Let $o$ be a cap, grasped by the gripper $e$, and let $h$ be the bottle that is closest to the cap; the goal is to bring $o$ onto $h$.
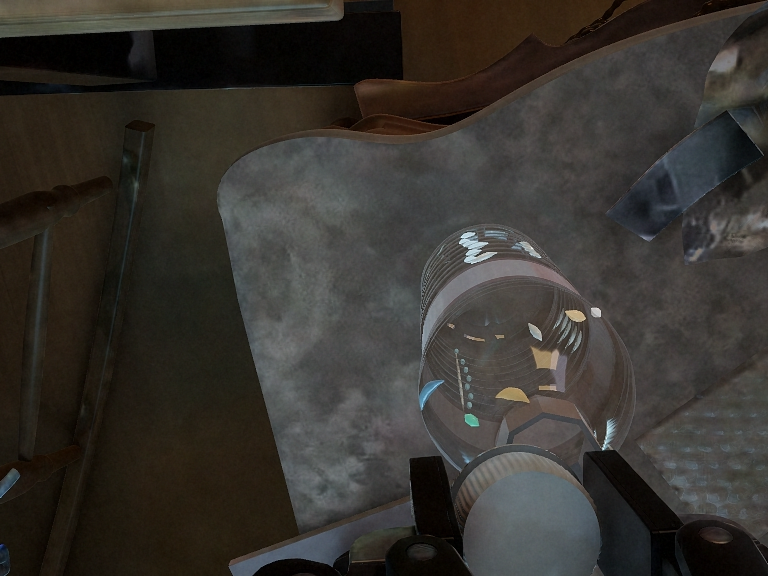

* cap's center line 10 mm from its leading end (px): (526, 530)
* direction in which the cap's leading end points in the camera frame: [-0.02, -0.01, 1.00]
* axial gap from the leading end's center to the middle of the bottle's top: 22.1 mm
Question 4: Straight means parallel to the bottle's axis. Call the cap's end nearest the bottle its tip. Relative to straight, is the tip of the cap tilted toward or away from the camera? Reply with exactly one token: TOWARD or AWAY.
AWAY
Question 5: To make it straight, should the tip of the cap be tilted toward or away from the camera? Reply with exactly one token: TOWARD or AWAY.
TOWARD
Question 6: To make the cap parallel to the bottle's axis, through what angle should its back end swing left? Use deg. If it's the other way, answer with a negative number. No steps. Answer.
7
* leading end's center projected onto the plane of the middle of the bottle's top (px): (505, 468)
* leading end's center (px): (516, 514)
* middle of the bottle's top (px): (551, 459)
